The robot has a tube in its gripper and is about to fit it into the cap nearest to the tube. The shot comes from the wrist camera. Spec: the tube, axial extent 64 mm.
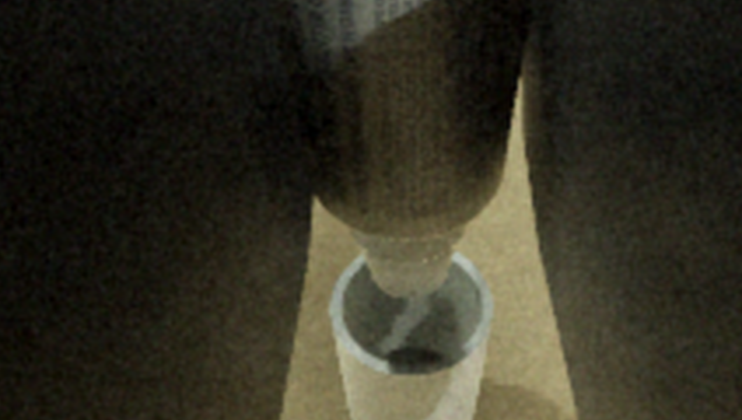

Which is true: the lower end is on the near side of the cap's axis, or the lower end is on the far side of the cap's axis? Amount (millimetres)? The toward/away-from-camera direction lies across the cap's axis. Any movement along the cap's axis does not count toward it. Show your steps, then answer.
Lower end at x=409, y=271, cap at x=412, y=305
Gap along the axis ≈ 2.9 mm
Pushed straight in, it lands at x=409, y=288
Its miss has a component of 16.2 px to the far side
Scale that way ≈ 8.94 px/mm
Offset = 16.2 / 8.94 = 1.8 mm
So: Far side, 1.8 mm
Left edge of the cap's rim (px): x=342, y=304
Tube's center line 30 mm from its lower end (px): x=405, y=26
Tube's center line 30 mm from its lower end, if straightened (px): x=411, y=18
